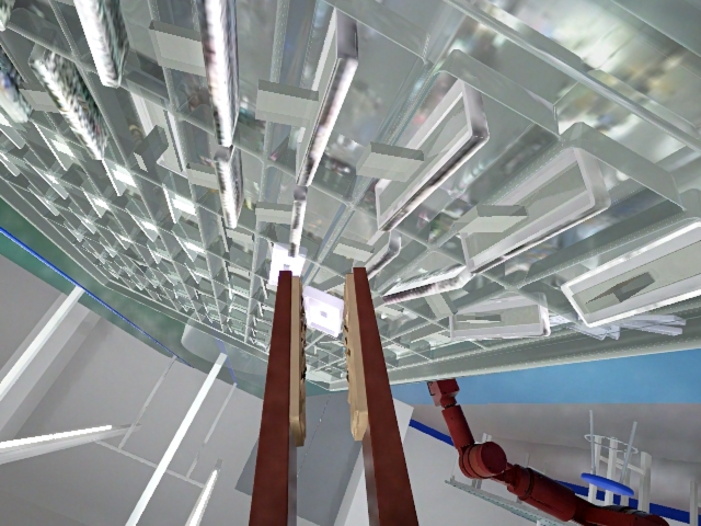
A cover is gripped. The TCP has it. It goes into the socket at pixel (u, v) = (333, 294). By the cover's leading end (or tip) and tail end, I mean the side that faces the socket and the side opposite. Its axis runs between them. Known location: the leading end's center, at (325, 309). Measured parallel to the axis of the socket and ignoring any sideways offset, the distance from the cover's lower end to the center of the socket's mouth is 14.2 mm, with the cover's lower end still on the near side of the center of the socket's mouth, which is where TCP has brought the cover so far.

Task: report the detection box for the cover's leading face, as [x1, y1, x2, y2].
[306, 284, 345, 329]
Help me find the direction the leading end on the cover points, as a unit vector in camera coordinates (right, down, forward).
[0.38, -0.84, 0.38]
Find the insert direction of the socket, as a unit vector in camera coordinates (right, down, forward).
[0.37, -0.83, 0.41]
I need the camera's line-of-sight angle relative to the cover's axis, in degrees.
75.3
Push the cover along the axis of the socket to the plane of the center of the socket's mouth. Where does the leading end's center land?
(342, 273)
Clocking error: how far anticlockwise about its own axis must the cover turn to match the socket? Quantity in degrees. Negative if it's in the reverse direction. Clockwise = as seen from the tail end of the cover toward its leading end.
-12.3
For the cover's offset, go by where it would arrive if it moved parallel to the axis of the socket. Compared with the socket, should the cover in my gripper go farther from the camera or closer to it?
It should go farther from the camera.
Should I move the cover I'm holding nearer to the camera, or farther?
I should move it farther.
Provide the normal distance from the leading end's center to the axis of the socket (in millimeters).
25
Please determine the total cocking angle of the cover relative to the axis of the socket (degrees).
1.8
